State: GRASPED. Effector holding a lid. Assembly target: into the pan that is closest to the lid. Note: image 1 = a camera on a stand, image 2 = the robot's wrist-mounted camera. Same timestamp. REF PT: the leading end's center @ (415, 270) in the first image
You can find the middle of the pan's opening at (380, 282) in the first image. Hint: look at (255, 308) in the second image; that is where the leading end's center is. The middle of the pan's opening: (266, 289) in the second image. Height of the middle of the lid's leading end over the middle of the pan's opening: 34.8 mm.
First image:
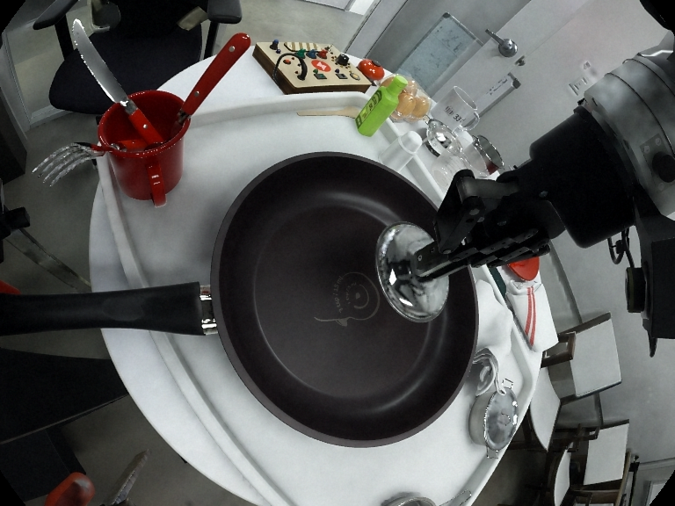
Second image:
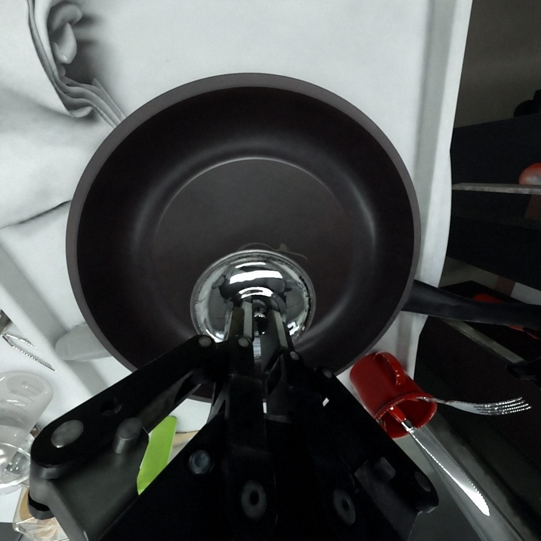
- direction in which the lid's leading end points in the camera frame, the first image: [-0.50, 0.31, 0.81]
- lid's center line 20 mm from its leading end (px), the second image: (256, 323)
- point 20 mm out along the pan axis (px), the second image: (270, 300)
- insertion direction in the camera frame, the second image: [-0.16, -0.40, 0.90]
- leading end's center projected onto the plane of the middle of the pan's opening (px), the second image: (251, 287)
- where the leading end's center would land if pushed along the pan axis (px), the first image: (392, 281)

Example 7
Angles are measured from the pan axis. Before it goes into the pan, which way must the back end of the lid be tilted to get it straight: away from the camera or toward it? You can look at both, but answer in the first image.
The back end must be tilted 2° toward the camera.

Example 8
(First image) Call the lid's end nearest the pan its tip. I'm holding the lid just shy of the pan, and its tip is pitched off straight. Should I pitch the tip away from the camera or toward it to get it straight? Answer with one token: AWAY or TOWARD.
AWAY

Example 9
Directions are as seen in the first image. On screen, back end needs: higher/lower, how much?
Higher, 4°

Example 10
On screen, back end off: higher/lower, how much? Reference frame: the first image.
Lower, 4°

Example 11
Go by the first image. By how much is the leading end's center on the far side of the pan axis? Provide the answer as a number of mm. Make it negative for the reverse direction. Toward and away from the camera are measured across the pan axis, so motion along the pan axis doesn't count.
14

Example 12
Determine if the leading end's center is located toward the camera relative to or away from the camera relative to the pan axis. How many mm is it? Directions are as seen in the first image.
away, 14 mm
